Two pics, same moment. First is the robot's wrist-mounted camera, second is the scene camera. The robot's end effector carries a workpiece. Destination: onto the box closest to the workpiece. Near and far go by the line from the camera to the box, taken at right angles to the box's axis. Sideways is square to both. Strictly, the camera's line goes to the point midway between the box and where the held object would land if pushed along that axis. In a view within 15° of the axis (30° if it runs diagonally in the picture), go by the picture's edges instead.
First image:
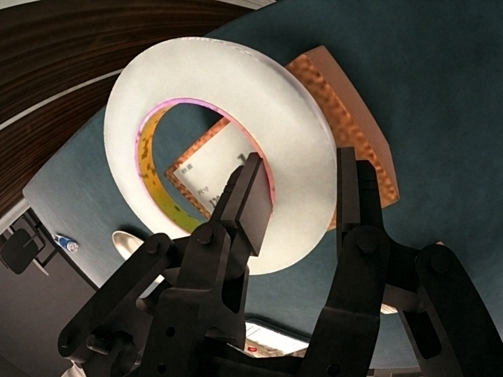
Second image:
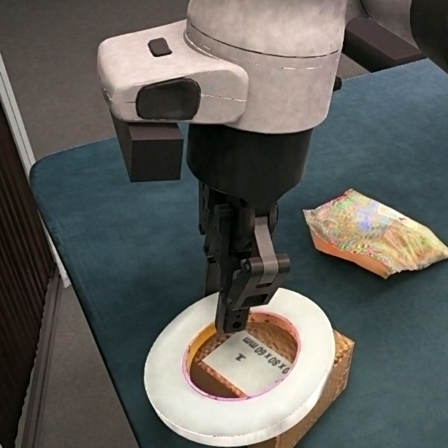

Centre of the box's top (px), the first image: (267, 186)
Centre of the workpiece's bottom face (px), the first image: (210, 173)
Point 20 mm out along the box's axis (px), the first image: (254, 211)
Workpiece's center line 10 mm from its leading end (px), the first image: (200, 183)
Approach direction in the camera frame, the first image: [0.33, -0.58, 0.75]
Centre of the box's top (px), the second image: (259, 340)
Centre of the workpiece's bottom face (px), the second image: (245, 361)
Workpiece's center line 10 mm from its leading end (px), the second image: (244, 352)
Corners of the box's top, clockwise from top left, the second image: (159, 339), (244, 272), (355, 342), (277, 426)
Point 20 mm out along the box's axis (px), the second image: (258, 322)
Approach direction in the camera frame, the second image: [-0.08, 0.81, 0.58]
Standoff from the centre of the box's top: 12 mm
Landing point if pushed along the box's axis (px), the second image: (246, 372)
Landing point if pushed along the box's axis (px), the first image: (220, 161)
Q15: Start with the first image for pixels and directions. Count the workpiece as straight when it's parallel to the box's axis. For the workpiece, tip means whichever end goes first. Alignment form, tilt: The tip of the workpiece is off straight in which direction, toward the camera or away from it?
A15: The tip is off straight by 4° away from the camera.
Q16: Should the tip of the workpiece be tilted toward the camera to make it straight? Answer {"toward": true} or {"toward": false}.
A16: {"toward": true}
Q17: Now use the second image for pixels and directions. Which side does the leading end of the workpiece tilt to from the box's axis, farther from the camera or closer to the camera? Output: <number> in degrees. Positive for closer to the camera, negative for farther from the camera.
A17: 1
